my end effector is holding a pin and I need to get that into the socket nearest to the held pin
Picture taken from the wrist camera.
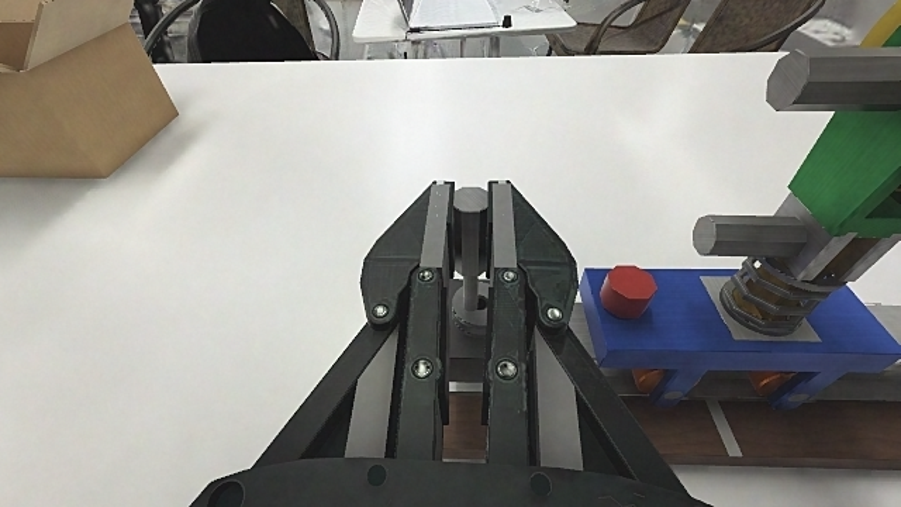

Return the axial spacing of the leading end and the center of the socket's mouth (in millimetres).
3.5 mm
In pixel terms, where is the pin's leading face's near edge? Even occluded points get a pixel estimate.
(470, 313)
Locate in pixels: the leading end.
(470, 307)
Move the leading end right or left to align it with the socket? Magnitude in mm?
right, 3.6 mm
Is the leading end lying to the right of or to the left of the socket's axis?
left
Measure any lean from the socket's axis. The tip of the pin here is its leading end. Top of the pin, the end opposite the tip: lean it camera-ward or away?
Camera-ward
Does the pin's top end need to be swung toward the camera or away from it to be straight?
The top end needs to be swung toward the camera.
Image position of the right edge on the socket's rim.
(487, 302)
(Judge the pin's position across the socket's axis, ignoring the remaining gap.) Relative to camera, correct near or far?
Far
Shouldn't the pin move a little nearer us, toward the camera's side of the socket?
No
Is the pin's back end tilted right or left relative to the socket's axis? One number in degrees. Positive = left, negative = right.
0.8
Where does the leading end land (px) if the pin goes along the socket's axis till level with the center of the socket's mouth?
(470, 312)
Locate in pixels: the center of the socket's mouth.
(479, 302)
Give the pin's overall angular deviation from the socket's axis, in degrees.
2.5°
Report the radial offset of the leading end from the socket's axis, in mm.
6.5 mm
